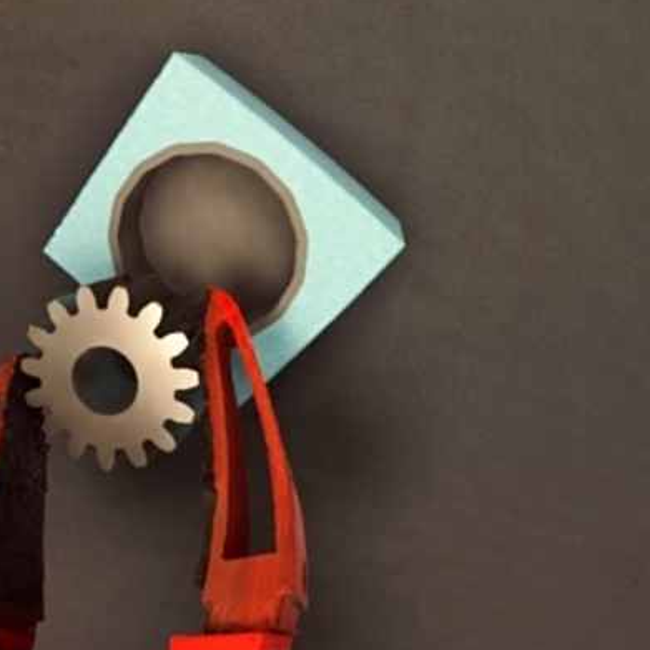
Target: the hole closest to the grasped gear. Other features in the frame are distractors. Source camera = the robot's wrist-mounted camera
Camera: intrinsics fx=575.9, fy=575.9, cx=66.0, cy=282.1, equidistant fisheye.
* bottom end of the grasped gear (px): (141, 355)
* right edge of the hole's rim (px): (296, 262)
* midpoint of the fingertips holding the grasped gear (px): (111, 323)
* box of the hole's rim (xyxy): [117, 153, 296, 333]
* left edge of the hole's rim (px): (117, 233)
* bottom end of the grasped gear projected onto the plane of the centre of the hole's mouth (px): (150, 345)
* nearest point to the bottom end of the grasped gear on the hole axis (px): (196, 254)

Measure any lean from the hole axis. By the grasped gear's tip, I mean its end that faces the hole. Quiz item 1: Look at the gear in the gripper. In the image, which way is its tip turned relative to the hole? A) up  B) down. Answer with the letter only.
B

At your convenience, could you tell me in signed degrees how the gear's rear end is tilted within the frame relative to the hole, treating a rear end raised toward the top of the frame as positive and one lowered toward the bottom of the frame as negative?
+13°

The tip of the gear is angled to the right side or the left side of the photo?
It is angled to the left side.

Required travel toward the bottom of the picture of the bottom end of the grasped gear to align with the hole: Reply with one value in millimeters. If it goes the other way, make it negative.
-29

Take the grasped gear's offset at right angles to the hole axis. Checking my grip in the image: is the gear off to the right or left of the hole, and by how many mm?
Left, 12 mm

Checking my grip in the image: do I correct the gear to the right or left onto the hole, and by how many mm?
Right, 12 mm
